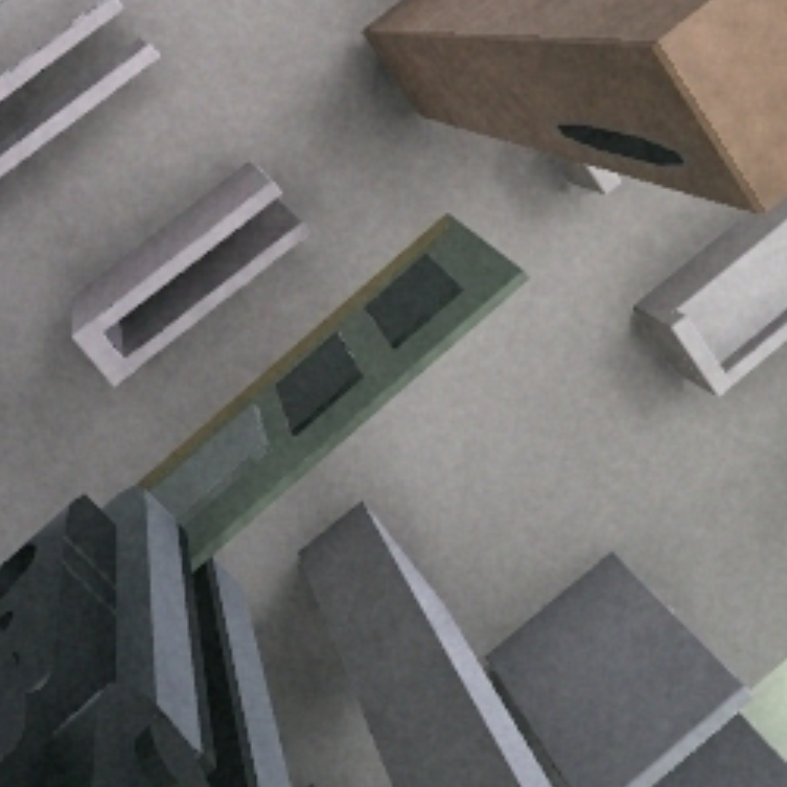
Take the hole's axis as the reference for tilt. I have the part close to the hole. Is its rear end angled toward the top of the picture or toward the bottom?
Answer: Bottom
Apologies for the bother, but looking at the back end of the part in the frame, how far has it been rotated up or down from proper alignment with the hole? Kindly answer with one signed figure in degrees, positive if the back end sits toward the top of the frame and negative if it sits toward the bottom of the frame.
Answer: -3°
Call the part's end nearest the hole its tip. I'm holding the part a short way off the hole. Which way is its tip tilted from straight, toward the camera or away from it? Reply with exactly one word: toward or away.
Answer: toward
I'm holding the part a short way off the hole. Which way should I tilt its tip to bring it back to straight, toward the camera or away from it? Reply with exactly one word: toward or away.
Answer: away
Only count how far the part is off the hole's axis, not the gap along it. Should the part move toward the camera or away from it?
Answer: toward
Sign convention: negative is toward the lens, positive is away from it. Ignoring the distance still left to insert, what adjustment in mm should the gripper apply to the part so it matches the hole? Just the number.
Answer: -4
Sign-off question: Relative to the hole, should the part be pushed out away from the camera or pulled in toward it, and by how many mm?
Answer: In toward the camera, 4 mm
